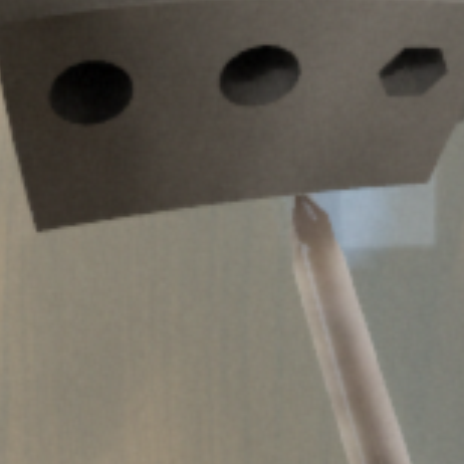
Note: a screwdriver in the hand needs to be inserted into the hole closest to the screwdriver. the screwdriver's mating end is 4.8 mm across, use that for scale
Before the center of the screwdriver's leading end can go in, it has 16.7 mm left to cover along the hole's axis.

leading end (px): (299, 197)
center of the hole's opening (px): (260, 77)
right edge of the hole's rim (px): (300, 65)
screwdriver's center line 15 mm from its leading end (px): (338, 329)
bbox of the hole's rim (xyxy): [219, 45, 300, 106]
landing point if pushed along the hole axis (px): (266, 85)
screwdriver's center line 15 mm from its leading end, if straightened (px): (340, 328)
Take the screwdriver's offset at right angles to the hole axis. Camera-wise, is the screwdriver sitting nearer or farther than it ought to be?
farther
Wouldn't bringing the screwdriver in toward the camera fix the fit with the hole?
Yes
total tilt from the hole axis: 1°
